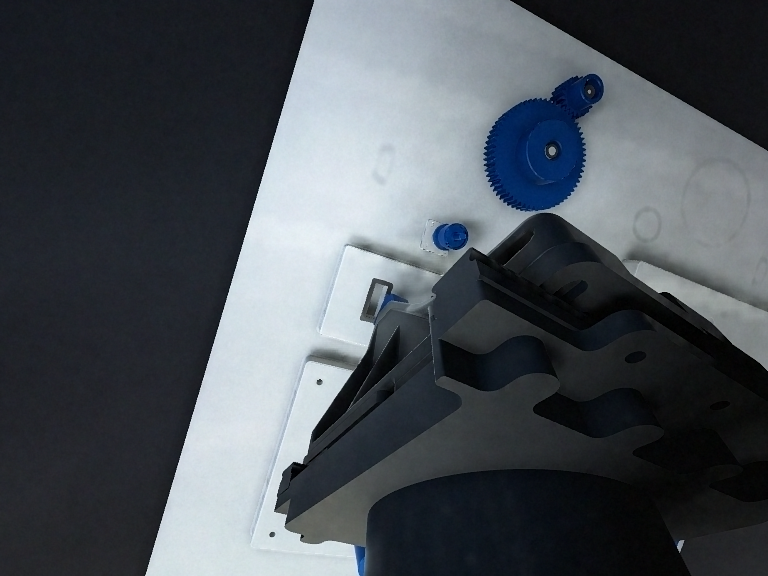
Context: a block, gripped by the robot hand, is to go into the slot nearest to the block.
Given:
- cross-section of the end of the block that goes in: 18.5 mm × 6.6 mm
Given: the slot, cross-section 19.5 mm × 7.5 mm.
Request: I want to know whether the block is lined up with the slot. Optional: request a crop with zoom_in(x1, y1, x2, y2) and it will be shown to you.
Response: zoom_in(330, 250, 430, 350)
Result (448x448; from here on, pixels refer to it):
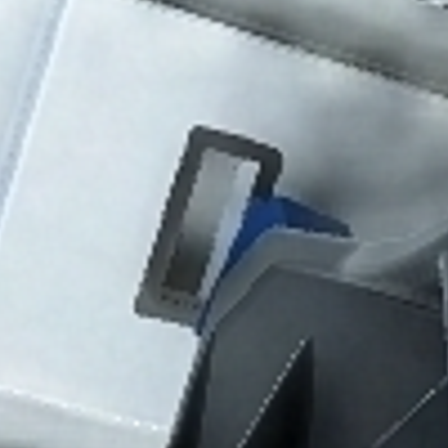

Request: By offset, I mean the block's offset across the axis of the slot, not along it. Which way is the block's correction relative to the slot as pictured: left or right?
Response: Left

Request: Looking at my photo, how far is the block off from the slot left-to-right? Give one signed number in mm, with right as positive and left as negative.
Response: +4.4 mm

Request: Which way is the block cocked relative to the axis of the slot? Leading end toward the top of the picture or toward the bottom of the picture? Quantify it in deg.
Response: Hard to tell from this view: somewhere between 20° up and 7° down. I'd look again from closer, or from another side.

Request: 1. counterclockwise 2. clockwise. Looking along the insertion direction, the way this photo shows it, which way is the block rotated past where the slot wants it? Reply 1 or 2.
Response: 2

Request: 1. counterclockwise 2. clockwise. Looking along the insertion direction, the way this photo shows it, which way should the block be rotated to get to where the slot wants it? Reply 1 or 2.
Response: 1

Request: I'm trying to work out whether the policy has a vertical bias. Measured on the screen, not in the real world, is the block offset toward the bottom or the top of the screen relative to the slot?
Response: Bottom

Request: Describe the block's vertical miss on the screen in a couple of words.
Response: Too far down

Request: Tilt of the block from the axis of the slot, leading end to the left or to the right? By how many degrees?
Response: Can't tell exactly from this view: probably between 9° left and 19° right. I'd look again from closer, or from another side.
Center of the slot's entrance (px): (210, 230)
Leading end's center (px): (246, 273)
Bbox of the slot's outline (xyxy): [157, 146, 262, 313]
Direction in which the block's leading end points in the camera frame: [-0.29, -0.14, 0.95]
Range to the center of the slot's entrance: 18.8 cm

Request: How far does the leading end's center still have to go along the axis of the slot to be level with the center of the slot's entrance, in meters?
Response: Hard to tell from nearly end-on: about 0.0000 to 0.0160 m. A look from the side would settle it.
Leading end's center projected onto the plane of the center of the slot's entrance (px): (245, 272)
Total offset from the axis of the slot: 0.0069 m
